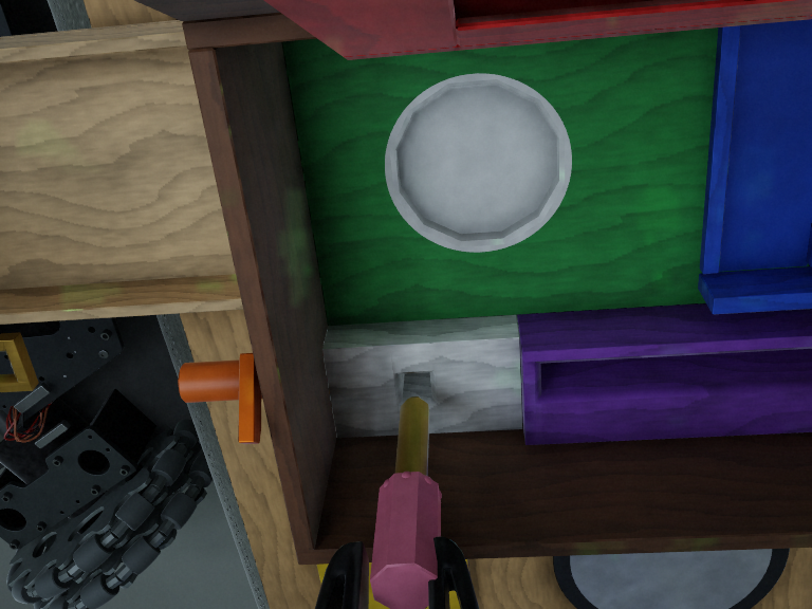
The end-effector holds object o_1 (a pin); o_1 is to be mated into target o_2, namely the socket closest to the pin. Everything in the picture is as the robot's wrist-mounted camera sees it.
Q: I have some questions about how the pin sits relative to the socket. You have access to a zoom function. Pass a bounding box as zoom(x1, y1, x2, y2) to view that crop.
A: zoom(320, 340, 490, 510)
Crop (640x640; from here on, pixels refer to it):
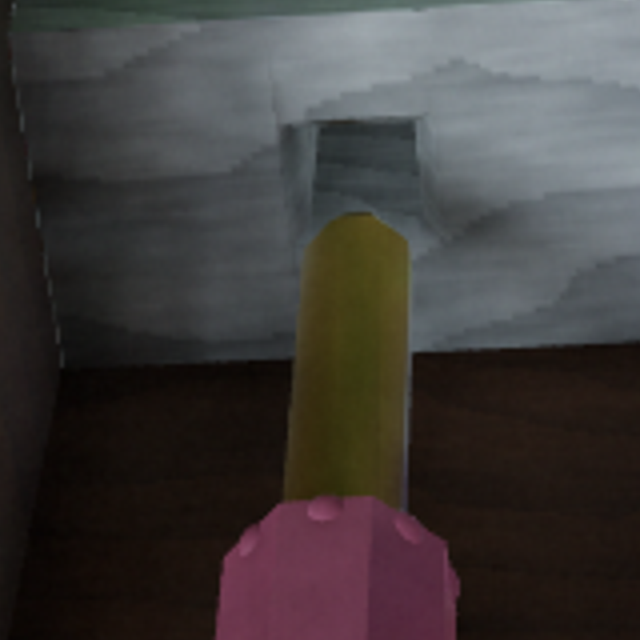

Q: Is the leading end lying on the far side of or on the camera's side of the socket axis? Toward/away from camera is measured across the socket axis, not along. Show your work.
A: Leading end at x=359, y=231, socket at x=360, y=183
Gap along the axis ≈ 8.3 mm
Pushed straight in, it lands at x=365, y=151
Its miss has a component of 32.1 px towards the camera
Scale that way ≈ 13.85 px/mm
Offset = 32.1 / 13.85 = 2.3 mm
Final answer: Camera's side

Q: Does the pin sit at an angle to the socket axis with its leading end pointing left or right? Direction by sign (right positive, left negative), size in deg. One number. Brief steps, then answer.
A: Leading end at x=359, y=231
30 mm back along its center line: x=339, y=591
If it were straight, that would be at x=335, y=586
The difference has a component of 4.4 px right
At about 20.33 px/mm, that's 4.4 / 20.33 = 0.2 mm
Its back end leans asin(0.2 / 30) = 0° that way
Final answer: 0

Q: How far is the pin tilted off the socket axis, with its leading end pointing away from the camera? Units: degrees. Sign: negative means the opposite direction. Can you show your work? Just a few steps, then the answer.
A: Leading end at x=359, y=231
30 mm back along its center line: x=339, y=591
If it were straight, that would be at x=335, y=586
The difference has a component of 4.8 px away from the camera
At about 15.58 px/mm, that's 4.8 / 15.58 = 0.3 mm
Its back end leans asin(0.3 / 30) = 1° that way, so its leading end points towards the camera
Final answer: -1

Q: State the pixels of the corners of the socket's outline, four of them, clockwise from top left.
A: x=285, y=130, x=423, y=122, x=434, y=236, x=299, y=243

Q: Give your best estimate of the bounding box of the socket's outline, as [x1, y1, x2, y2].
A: [285, 122, 434, 243]

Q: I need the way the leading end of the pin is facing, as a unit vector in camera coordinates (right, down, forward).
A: [0.04, -0.49, 0.87]

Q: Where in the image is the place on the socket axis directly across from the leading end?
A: x=355, y=264
